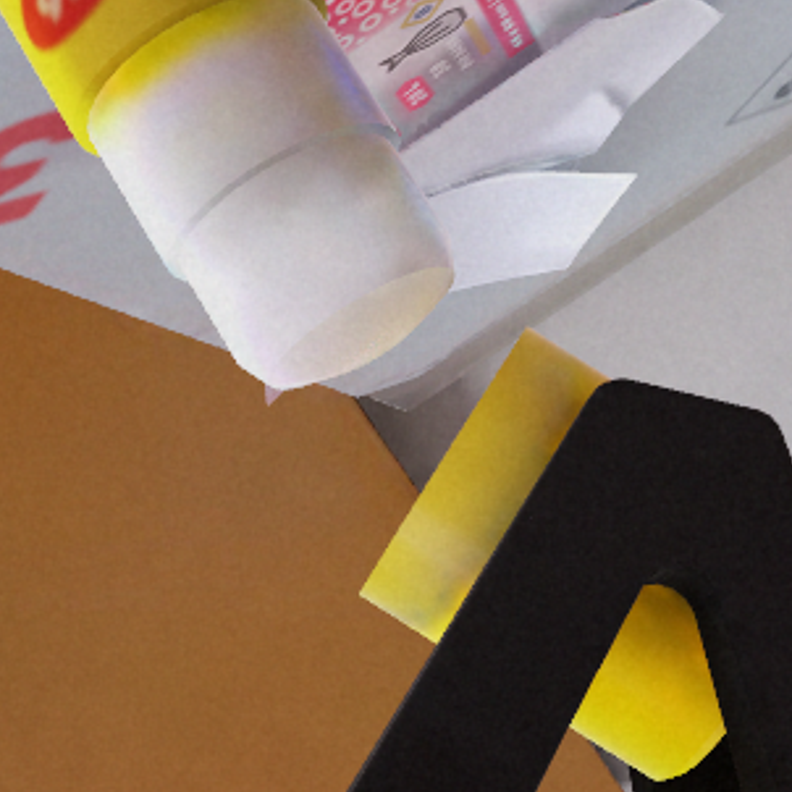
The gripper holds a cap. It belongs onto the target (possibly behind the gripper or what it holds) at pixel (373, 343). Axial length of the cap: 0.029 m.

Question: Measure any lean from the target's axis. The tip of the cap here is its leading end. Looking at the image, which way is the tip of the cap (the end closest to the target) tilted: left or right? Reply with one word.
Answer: left

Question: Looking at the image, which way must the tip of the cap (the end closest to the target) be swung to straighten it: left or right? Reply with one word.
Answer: right

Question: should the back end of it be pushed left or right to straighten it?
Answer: left

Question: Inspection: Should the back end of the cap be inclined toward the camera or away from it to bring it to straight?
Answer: The back end should be inclined 9.3° toward the camera.

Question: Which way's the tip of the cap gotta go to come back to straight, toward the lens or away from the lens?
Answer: Away

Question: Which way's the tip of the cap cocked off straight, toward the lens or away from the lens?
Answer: Toward
